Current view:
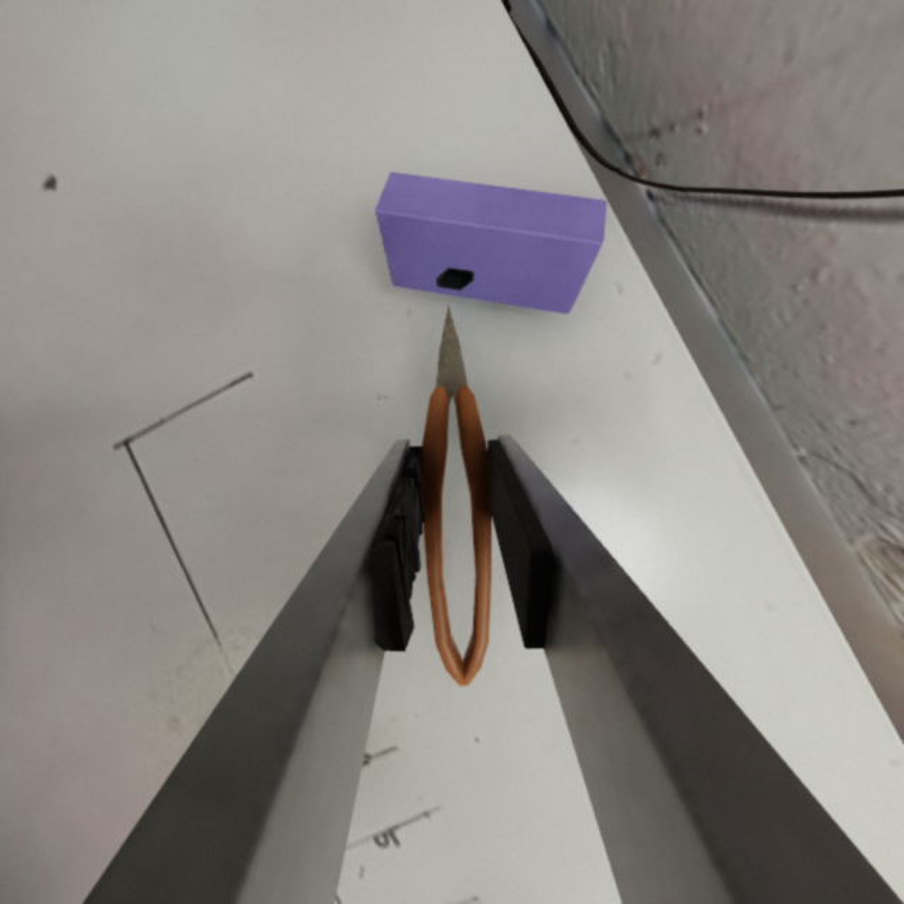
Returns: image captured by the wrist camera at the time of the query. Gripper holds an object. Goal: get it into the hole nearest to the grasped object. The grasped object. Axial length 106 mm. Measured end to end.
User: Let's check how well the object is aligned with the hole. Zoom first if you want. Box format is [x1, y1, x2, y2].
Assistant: [370, 250, 550, 430]
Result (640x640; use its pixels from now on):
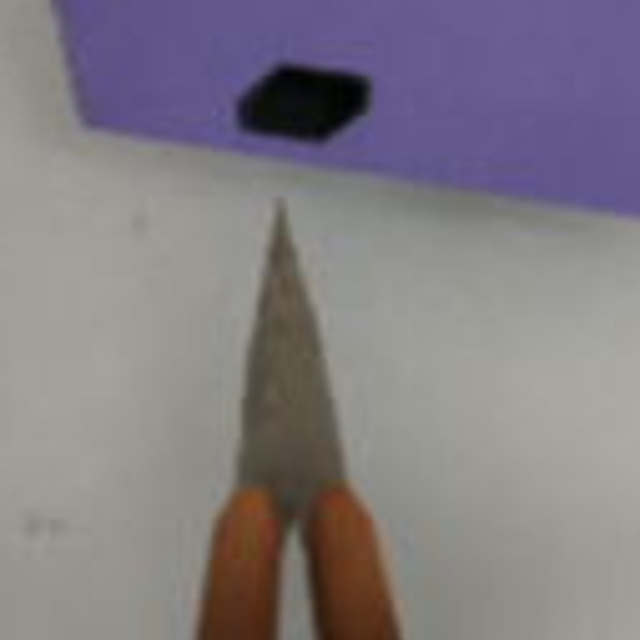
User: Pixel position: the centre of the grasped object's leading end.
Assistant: (278, 200)
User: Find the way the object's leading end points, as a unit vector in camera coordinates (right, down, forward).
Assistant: [-0.04, -0.99, 0.12]
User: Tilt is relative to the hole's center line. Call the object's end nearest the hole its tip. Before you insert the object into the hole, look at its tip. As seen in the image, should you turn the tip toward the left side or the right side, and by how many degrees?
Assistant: The right side, 16 degrees
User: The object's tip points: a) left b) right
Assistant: a
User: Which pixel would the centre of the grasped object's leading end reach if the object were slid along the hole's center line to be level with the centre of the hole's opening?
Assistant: (308, 91)
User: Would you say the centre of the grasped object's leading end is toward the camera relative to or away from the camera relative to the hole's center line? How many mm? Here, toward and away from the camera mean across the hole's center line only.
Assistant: Toward, 1.6 mm
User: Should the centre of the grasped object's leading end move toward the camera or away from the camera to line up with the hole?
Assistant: Away
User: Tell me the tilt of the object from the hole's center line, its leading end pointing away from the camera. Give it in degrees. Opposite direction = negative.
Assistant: -8
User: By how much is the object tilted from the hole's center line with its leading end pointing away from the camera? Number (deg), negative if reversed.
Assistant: -8
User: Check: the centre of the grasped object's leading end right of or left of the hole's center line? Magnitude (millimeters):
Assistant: Right, 0.2 mm
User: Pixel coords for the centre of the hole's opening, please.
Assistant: (302, 104)
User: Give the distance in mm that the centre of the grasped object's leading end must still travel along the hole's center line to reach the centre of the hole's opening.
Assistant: 12.5 mm
